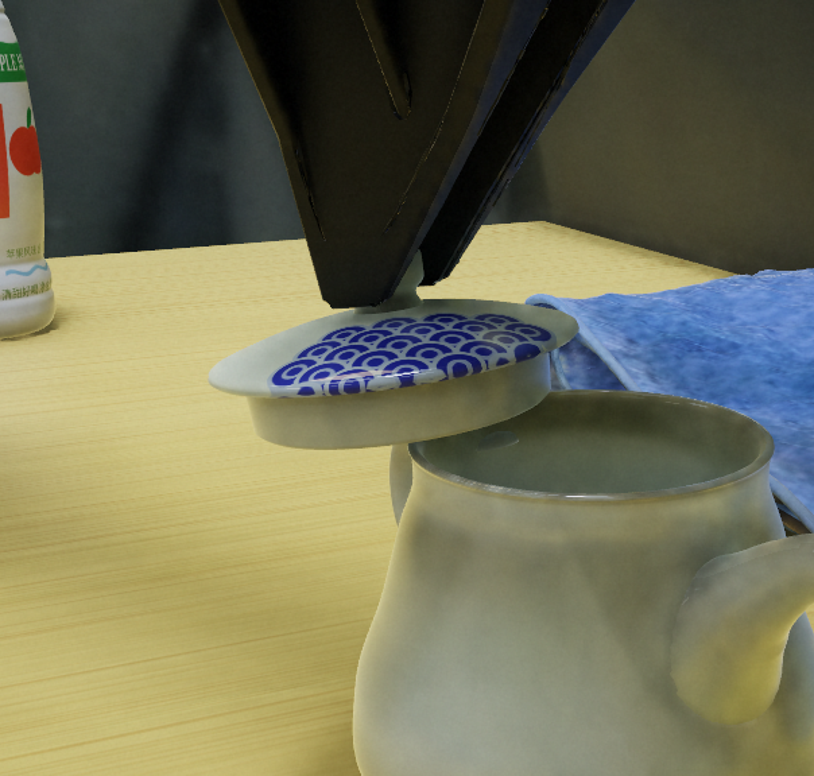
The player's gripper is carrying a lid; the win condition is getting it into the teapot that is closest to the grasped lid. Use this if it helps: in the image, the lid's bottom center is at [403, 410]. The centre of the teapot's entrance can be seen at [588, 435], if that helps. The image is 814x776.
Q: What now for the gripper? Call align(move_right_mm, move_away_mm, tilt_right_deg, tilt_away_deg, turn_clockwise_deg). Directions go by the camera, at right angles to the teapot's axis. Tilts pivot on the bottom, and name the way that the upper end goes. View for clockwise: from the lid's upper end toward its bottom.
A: align(31.7, -2.2, 6, -3, 0)
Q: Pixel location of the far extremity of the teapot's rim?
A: [577, 391]
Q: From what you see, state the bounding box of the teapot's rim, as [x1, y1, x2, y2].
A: [419, 391, 761, 493]
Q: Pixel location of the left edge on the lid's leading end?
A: [256, 429]
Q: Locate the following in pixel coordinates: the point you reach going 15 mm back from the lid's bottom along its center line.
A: [391, 325]
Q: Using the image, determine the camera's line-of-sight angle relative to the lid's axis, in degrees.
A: 78.0°
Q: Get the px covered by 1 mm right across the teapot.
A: 5.8
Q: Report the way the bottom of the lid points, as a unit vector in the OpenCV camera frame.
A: [0.13, 0.97, 0.20]
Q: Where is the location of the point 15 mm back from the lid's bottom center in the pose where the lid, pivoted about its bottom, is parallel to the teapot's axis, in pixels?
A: [400, 325]
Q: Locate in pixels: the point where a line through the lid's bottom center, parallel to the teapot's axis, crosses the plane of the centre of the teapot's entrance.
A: [404, 435]
